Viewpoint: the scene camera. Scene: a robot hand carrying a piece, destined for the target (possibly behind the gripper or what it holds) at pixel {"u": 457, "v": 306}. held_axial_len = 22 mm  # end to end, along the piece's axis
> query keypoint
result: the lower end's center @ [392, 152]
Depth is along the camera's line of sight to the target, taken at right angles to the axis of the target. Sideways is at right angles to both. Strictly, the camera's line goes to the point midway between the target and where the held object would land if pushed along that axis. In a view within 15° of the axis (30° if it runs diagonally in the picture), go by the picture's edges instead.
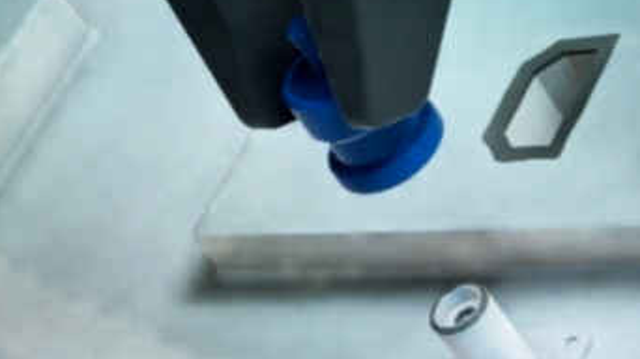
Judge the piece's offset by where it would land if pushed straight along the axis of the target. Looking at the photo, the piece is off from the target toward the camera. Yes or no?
Yes

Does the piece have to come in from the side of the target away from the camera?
No

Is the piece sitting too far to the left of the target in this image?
No

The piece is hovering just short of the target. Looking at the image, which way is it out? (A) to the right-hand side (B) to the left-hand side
A

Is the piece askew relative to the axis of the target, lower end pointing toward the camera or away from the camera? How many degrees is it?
toward, 0.2°
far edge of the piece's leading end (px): [372, 125]
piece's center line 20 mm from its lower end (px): [307, 35]
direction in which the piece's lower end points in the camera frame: [0.50, 0.67, 0.55]
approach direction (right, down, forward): [0.50, 0.67, 0.55]
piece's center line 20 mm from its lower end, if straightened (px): [307, 35]
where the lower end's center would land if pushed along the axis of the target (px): [495, 293]
